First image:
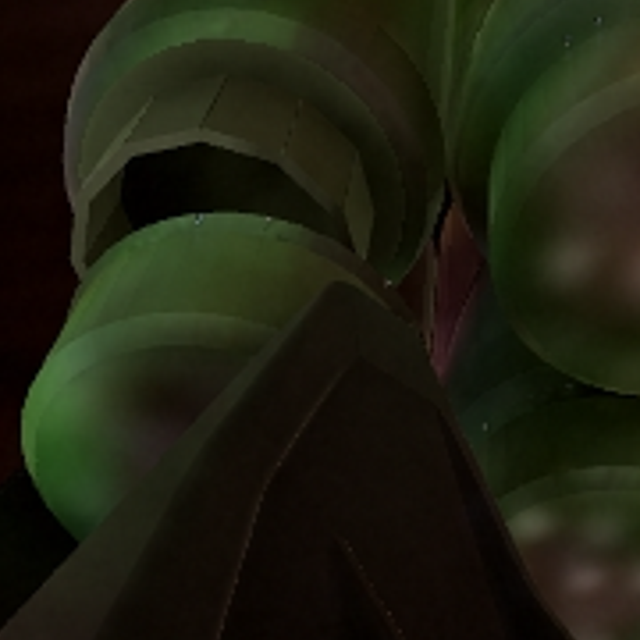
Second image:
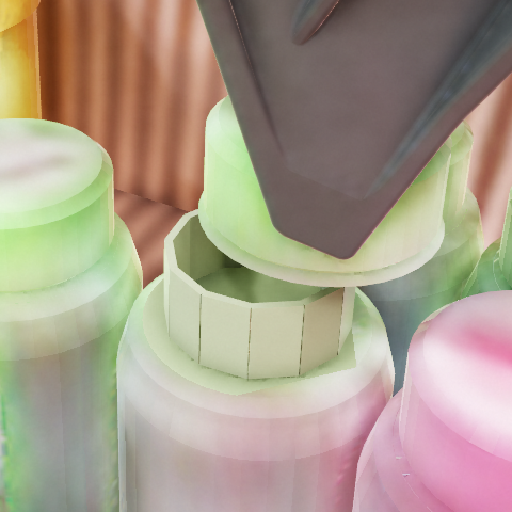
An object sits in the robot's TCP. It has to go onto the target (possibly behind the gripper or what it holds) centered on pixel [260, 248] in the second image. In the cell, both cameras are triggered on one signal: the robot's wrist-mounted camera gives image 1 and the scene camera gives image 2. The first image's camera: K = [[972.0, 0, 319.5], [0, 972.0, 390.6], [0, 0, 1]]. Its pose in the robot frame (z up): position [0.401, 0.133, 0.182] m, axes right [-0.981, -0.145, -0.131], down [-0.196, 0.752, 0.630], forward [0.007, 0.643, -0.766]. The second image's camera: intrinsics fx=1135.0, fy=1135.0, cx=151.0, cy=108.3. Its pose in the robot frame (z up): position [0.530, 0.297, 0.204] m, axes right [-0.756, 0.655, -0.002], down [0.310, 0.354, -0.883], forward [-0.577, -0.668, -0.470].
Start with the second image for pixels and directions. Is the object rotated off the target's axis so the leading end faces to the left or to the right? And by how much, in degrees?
0 degrees

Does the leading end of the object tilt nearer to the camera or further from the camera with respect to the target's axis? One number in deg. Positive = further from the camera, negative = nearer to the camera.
0
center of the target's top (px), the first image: (214, 268)
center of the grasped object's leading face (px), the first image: (246, 376)
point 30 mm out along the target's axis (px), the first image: (137, 459)
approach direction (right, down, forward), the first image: [0.13, -0.63, 0.77]
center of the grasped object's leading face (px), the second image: (319, 213)
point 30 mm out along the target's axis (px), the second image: (268, 87)
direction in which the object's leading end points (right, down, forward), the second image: [0.00, 0.88, 0.47]
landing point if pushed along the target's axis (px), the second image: (316, 254)
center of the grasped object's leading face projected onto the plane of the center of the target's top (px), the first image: (260, 332)
